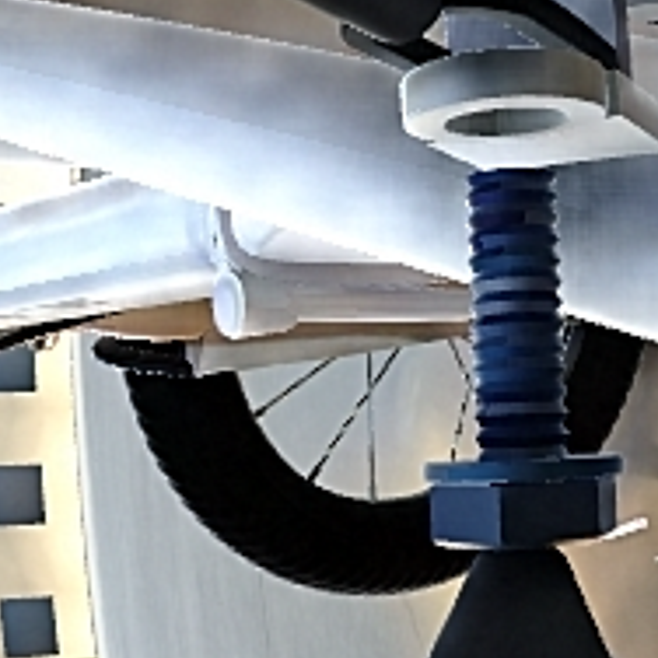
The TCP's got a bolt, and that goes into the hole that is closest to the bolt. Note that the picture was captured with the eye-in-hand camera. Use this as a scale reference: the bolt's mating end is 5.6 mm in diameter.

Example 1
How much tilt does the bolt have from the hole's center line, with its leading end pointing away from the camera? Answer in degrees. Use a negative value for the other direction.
1
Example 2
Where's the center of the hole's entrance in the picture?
[506, 122]
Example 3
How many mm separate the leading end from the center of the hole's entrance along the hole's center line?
2.7 mm
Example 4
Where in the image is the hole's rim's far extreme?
[506, 136]
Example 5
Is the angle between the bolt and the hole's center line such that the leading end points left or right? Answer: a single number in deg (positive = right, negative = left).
1
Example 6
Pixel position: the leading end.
[510, 178]
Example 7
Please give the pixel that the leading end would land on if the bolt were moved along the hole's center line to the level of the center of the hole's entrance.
[508, 134]
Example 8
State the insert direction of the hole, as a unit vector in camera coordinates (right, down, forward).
[-0.06, -0.99, 0.09]
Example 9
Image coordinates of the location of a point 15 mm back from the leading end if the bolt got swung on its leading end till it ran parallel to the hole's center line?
[524, 424]
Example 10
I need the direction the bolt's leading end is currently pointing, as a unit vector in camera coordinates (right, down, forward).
[-0.05, -0.99, 0.12]
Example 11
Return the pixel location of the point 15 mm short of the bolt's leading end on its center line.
[521, 424]
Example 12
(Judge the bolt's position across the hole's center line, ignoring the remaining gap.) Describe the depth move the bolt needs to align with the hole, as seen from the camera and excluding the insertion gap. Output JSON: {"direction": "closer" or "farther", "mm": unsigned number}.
{"direction": "closer", "mm": 3.2}
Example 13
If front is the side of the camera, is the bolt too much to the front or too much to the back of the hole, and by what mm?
Too much to the back, 3.2 mm.
